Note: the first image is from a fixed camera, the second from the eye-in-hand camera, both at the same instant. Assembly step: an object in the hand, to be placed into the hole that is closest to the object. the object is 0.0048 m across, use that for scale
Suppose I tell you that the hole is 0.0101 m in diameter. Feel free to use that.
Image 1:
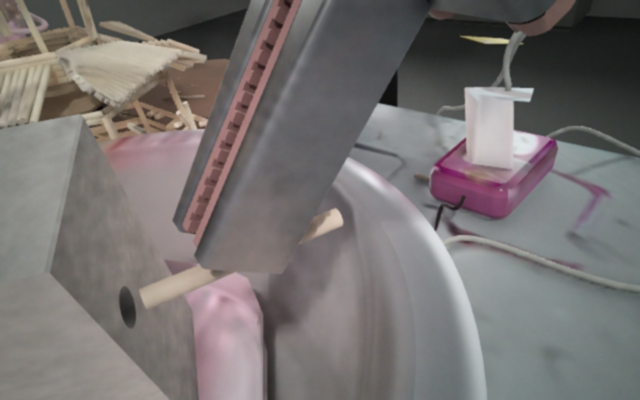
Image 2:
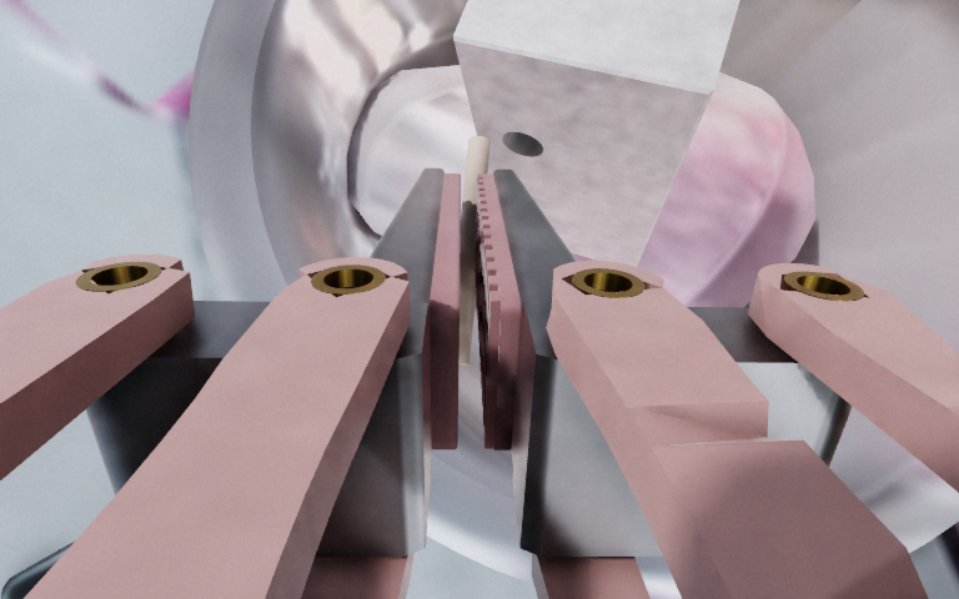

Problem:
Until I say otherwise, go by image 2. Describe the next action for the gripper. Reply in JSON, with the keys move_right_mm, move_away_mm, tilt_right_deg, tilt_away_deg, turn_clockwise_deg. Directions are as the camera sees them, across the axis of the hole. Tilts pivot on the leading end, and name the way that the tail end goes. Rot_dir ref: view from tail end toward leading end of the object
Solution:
{"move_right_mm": 9.3, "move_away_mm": 8.5, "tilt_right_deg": -14, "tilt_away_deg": 1, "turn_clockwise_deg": 0}
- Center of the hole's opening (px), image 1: (127, 307)
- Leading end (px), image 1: (143, 299)
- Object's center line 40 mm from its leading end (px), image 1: (310, 229)
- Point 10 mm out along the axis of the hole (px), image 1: (170, 296)
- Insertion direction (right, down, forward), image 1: [-0.96, 0.23, -0.15]
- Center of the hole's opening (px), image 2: (522, 144)
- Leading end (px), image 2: (479, 141)
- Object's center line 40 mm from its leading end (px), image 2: (461, 324)
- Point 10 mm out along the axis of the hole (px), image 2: (508, 182)
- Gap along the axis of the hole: 7.5 mm
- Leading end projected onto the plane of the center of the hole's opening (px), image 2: (490, 111)
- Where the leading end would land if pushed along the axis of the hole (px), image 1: (106, 309)
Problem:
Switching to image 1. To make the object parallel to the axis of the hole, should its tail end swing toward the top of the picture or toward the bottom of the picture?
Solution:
Down
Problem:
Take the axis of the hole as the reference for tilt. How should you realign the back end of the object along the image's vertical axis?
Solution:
Tilt it down
